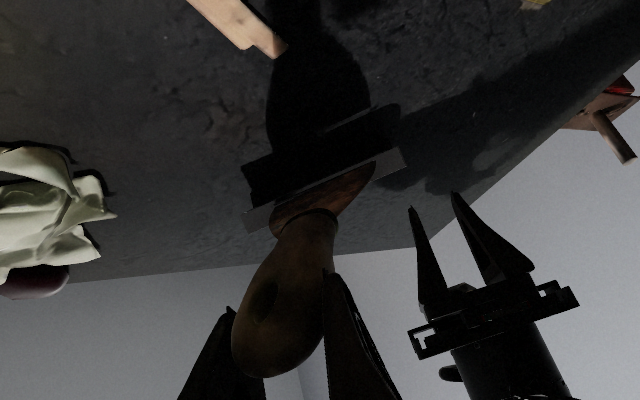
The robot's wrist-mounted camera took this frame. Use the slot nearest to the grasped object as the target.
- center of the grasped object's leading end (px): (324, 184)
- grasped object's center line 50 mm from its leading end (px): (318, 203)
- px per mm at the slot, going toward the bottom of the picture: 1.4
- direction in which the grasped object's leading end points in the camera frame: [0.07, -0.26, 0.96]
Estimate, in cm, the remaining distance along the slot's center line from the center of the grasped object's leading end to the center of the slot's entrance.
Hard to tell from nearly end-on: probably 0.00 to 1.40 cm. A side view would settle it.
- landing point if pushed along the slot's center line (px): (324, 184)
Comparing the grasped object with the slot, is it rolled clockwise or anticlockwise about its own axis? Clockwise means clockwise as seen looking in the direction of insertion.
anticlockwise
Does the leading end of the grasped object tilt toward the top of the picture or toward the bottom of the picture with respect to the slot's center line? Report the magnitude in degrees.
up, 9.1°
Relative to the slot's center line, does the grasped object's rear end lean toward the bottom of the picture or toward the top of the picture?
down
